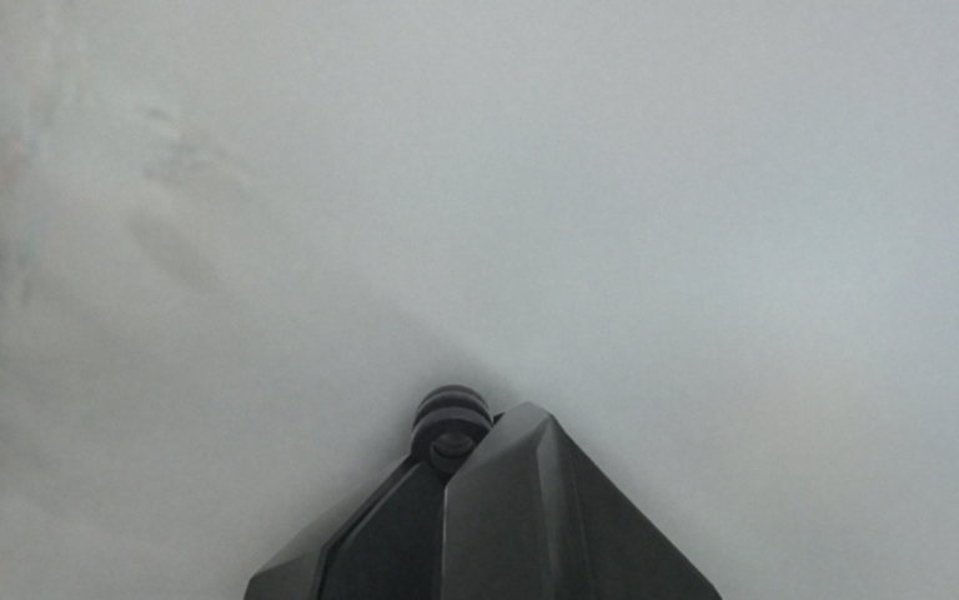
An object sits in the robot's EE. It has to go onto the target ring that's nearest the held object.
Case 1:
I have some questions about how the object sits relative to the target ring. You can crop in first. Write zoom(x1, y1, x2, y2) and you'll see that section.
zoom(350, 350, 520, 520)
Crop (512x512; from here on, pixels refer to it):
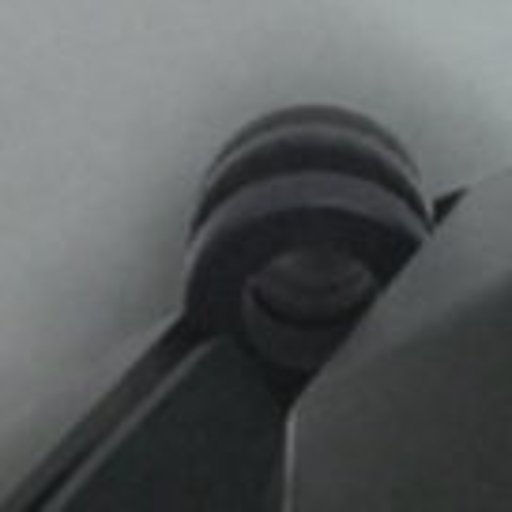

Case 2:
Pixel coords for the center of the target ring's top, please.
[311, 256]

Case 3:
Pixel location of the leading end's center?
[312, 274]

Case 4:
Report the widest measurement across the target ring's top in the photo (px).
249 px

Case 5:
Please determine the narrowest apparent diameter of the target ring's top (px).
234 px

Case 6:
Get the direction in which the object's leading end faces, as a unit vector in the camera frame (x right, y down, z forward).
[-0.04, -0.43, 0.90]

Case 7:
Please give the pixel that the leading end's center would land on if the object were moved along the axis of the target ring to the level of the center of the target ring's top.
[313, 257]

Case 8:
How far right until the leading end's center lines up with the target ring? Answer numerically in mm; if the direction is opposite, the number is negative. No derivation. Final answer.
-0.1

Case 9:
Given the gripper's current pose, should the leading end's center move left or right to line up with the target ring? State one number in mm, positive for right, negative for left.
-0.1

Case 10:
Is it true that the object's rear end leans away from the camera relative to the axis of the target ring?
yes

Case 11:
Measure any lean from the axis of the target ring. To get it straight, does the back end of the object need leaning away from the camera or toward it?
Toward the camera
